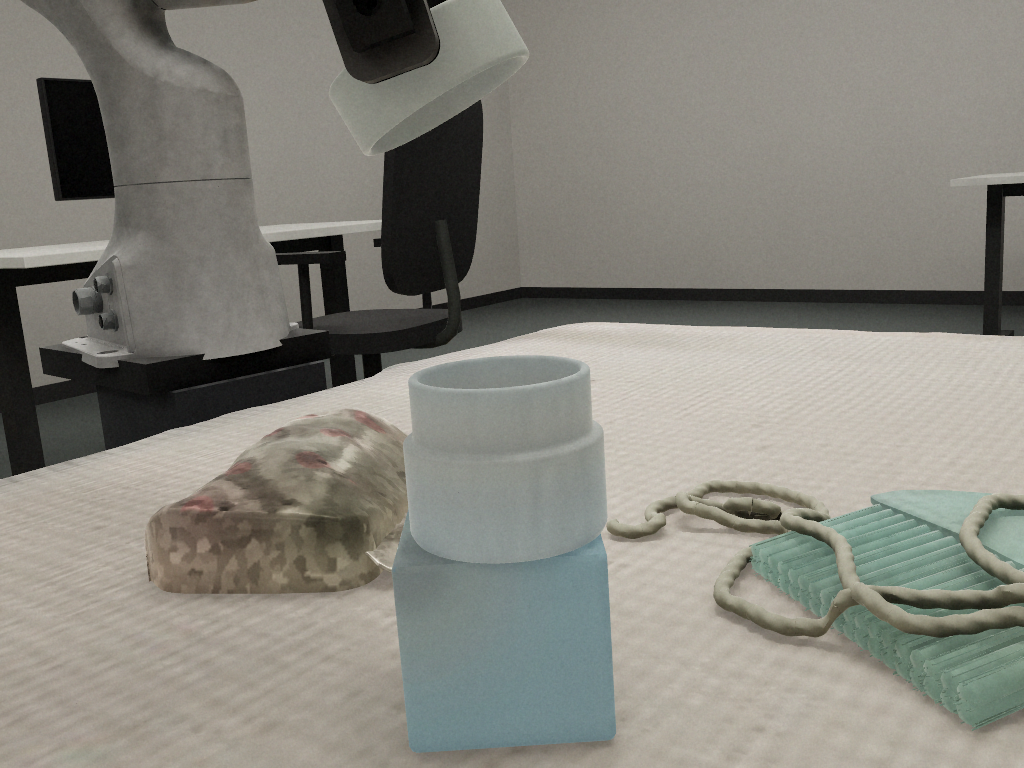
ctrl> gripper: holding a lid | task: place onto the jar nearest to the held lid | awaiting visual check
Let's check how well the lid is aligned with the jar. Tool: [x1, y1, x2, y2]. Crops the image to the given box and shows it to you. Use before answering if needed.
[250, 0, 760, 510]
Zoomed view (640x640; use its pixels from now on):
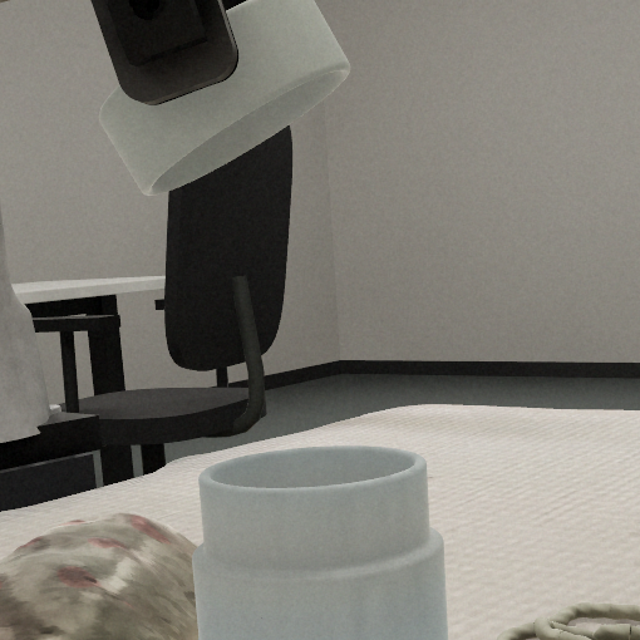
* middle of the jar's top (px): (312, 465)
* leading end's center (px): (248, 134)
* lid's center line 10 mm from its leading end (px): (223, 91)
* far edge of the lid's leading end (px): (253, 148)
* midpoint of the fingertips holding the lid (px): (207, 83)
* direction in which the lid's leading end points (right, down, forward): [0.51, 0.85, 0.14]
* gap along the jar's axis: 6.59 cm
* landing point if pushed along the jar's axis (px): (271, 446)
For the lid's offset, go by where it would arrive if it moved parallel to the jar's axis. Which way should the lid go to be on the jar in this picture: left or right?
right
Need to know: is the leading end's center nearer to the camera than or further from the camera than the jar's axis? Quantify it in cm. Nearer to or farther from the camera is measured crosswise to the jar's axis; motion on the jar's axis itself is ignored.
further, 2.61 cm
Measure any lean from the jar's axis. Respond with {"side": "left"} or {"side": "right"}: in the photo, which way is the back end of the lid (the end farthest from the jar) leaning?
{"side": "left"}
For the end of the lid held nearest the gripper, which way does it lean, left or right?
left
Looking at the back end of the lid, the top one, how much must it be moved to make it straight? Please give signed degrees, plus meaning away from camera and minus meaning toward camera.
-3°
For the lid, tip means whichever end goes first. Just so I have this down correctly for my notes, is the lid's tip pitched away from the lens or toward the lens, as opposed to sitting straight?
Toward
